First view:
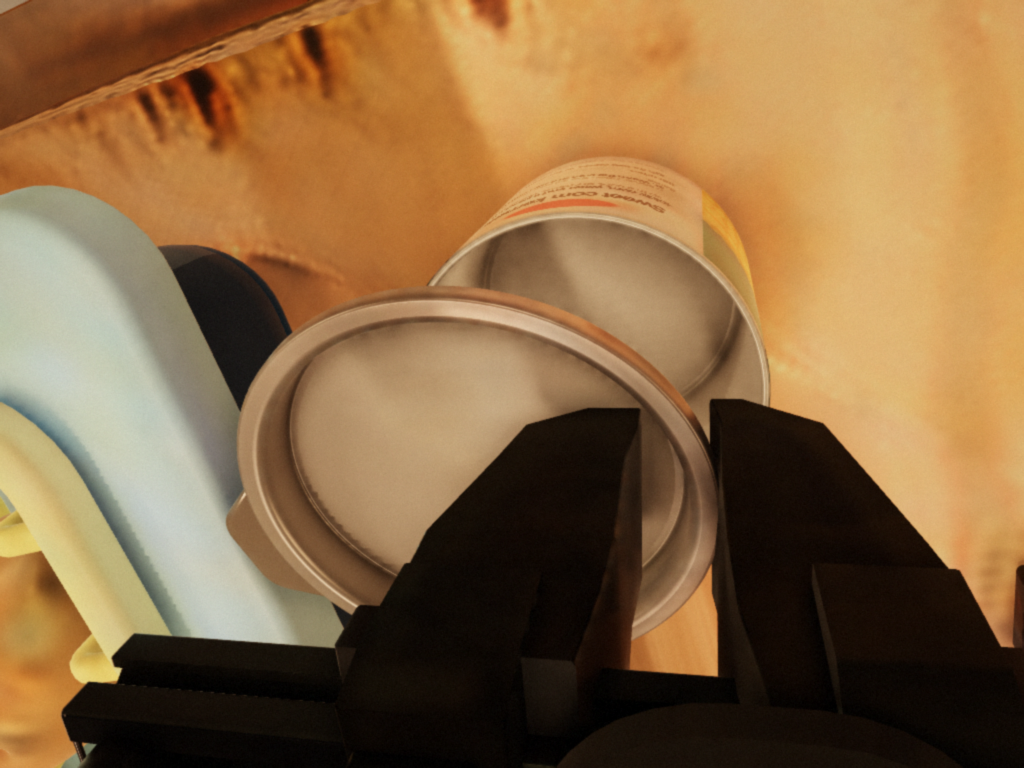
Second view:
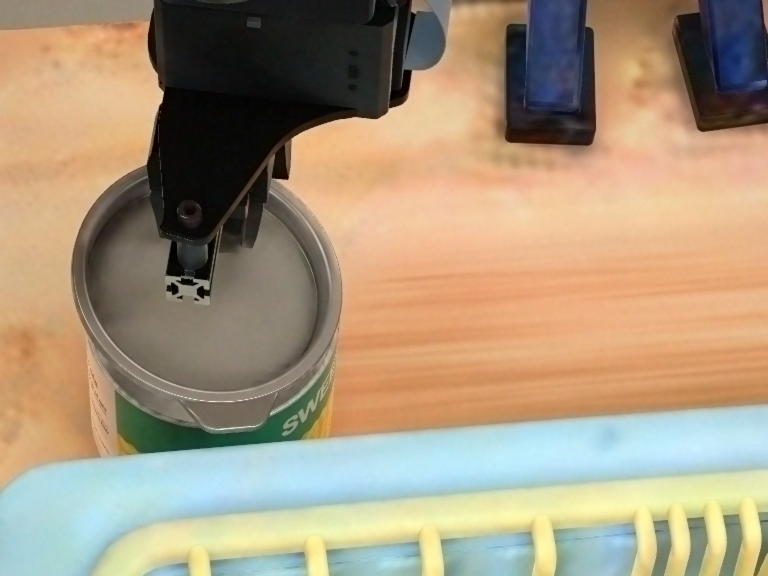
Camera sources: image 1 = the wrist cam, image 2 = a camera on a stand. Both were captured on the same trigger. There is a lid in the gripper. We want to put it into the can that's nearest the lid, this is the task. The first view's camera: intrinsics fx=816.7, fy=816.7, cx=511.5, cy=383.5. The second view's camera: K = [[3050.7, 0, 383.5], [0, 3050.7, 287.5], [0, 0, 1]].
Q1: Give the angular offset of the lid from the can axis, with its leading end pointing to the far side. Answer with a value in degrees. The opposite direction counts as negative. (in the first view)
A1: -10

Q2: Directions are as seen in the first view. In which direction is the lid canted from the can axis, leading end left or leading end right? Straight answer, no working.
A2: left

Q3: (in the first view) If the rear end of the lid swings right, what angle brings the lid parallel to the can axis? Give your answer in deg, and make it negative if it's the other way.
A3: -5
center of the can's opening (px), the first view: [577, 395]
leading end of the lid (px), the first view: [483, 465]
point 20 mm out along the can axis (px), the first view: [558, 454]
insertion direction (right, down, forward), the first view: [0.20, -0.40, 0.89]
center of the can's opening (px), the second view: [212, 313]
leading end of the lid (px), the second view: [201, 294]
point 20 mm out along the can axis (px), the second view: [212, 272]
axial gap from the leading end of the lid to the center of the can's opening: 26 mm
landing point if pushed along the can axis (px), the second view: [201, 347]
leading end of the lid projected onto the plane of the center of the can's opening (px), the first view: [520, 387]

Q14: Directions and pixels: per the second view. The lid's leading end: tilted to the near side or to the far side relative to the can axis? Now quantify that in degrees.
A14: 1° to the far side
